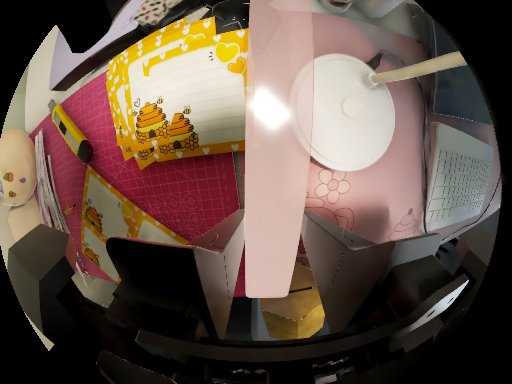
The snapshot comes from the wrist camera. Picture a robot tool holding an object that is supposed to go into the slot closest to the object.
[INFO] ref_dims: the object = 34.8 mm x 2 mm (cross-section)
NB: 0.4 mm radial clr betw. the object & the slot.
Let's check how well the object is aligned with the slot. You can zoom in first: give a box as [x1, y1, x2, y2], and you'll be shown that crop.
[170, 140, 390, 360]
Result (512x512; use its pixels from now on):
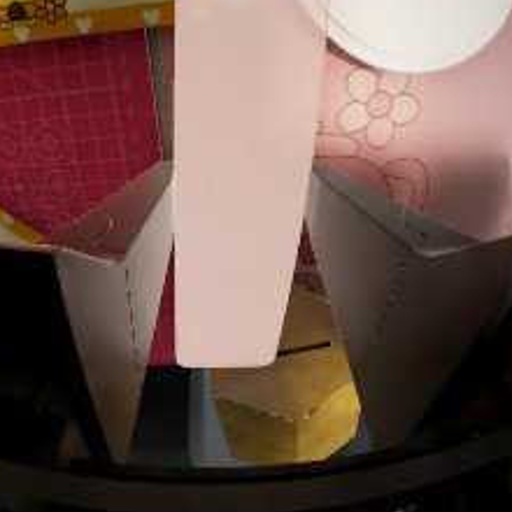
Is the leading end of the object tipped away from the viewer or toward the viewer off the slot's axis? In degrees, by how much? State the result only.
Away, 1°
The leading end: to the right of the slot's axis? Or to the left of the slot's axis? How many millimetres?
Left, 21.9 mm
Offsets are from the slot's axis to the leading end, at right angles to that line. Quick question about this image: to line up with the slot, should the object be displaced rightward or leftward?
It should be displaced rightward.
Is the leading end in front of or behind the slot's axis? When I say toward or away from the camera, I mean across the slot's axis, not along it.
In front
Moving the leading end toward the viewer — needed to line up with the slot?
No
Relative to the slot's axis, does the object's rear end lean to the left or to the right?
Right
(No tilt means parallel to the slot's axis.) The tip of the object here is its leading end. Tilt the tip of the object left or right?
Right
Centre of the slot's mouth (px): [284, 352]
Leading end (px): [225, 365]
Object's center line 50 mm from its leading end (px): [235, 262]
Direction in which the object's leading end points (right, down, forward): [-0.02, 0.94, 0.35]
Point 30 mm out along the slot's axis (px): [279, 297]
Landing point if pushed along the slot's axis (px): [226, 370]
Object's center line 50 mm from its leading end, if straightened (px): [201, 262]
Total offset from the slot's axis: 22.2 mm
